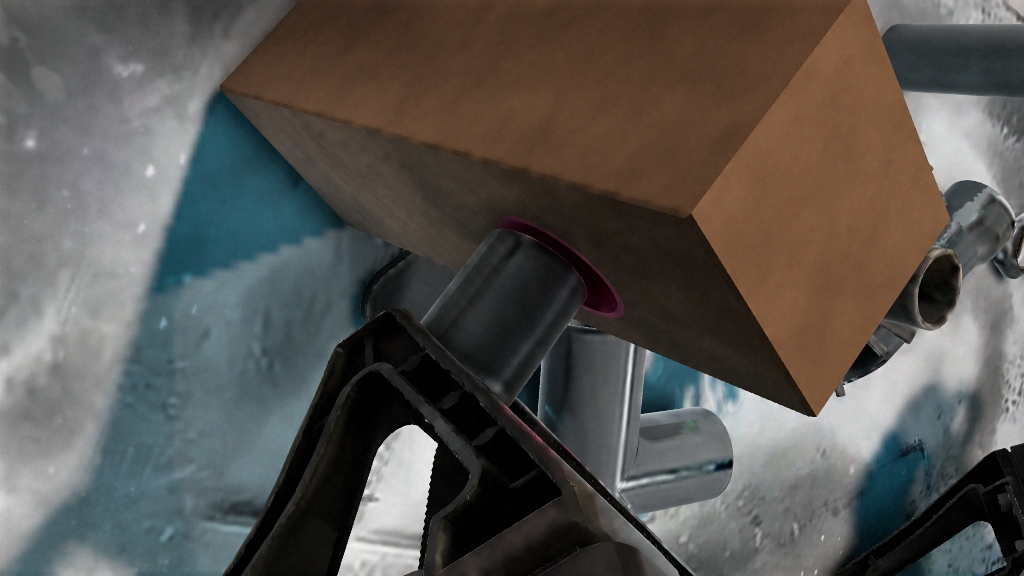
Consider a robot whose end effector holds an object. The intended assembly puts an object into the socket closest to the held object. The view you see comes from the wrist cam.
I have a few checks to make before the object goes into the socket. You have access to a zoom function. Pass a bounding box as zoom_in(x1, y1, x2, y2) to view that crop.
zoom_in(450, 170, 720, 440)
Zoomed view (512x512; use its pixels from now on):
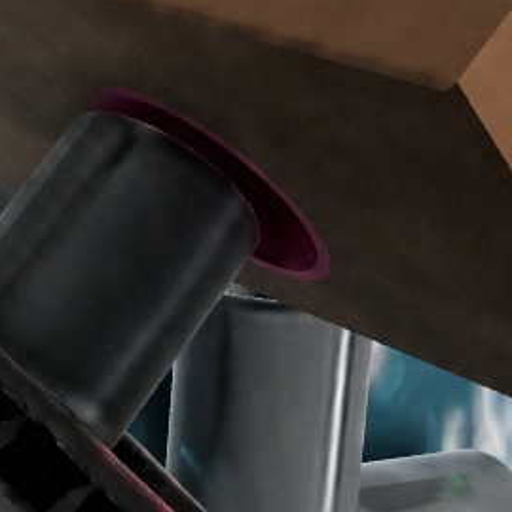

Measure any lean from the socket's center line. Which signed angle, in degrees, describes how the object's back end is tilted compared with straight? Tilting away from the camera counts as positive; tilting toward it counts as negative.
-5°

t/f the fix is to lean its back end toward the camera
false

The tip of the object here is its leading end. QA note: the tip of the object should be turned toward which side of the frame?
Right

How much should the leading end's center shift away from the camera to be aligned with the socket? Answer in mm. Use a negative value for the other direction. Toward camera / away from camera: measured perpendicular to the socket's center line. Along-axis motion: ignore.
-3

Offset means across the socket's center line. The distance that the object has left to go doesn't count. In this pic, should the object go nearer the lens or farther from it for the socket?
Nearer
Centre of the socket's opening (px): (208, 186)
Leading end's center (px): (170, 177)
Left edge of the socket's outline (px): (104, 104)
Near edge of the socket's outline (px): (234, 155)
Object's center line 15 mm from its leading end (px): (70, 312)
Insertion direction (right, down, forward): [0.60, -0.76, 0.24]
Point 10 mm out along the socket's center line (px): (138, 276)
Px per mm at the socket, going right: 11.8
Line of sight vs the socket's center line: 73 degrees

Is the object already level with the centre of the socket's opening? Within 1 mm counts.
Yes
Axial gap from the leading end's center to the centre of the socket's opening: 1 mm
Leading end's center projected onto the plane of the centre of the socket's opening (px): (175, 170)
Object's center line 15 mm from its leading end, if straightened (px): (63, 312)
